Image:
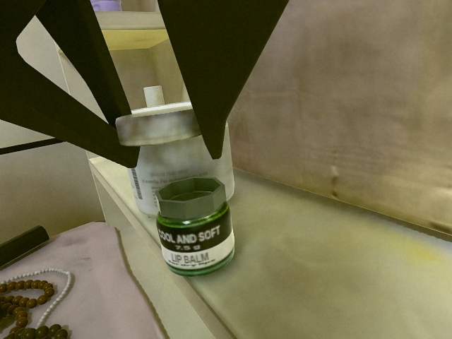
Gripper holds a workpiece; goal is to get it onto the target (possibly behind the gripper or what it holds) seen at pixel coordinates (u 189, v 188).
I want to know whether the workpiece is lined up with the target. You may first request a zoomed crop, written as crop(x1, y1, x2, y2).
crop(90, 110, 240, 260)
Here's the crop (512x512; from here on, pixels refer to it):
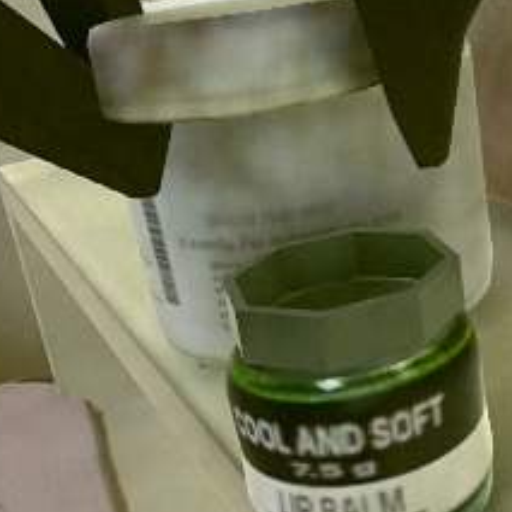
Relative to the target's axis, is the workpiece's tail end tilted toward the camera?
No
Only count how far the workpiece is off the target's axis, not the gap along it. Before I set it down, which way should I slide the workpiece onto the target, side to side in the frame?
Right
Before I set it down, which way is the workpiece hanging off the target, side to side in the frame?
Left
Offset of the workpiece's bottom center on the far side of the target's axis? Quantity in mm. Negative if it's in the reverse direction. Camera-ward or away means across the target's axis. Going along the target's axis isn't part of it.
+1.6
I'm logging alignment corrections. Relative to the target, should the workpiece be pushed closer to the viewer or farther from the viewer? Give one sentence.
It should be pushed closer to the viewer.
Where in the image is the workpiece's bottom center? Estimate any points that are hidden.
(259, 89)
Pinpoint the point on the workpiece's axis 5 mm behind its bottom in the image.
(251, 43)
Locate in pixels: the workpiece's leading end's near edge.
(259, 114)
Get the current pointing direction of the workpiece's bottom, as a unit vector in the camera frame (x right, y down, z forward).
[0.12, 0.95, 0.28]
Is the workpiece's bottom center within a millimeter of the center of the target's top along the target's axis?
No
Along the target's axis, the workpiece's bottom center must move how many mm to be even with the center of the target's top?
21.1 mm
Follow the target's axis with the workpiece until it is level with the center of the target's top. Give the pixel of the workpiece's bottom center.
(292, 270)
